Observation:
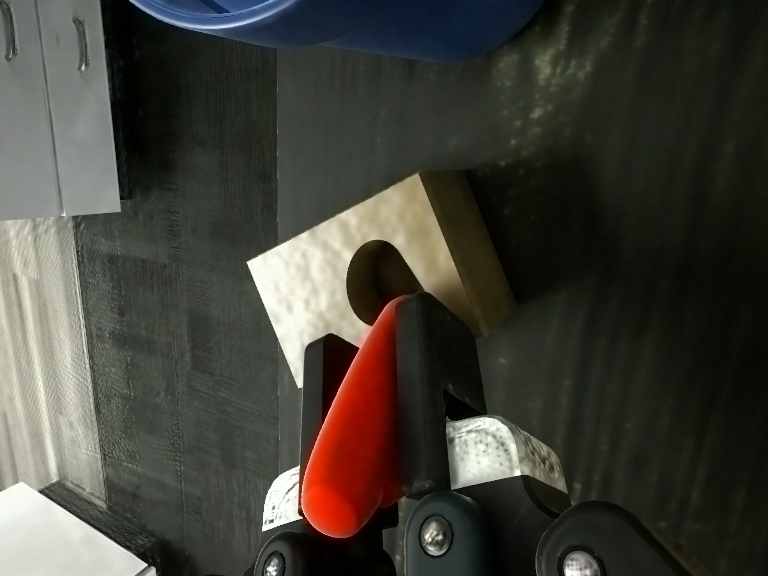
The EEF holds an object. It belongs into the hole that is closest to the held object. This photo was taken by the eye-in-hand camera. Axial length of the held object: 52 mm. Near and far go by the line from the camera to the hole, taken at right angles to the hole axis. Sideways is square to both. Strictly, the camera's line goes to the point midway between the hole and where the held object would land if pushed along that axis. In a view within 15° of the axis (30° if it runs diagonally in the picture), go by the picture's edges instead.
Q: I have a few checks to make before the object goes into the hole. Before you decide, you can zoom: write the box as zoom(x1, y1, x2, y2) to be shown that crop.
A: zoom(130, 106, 600, 576)
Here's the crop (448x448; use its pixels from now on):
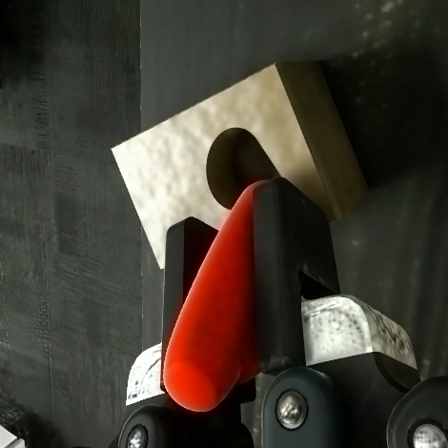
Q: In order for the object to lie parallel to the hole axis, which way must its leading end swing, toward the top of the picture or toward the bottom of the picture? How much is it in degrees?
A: Down, 19°
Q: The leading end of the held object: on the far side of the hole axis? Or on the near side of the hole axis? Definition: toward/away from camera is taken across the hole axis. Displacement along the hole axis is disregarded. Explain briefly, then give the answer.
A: Leading end at (274, 216), hole at (240, 172)
Gap along the axis ≈ 5.3 mm
Pushed straight in, it lands at (283, 210)
Its miss has a component of 18.9 px to the near side
Scale that way ≈ 3.23 px/mm
Offset = 18.9 / 3.23 = 5.9 mm
Answer: Near side
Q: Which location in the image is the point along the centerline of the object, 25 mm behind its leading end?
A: (245, 284)
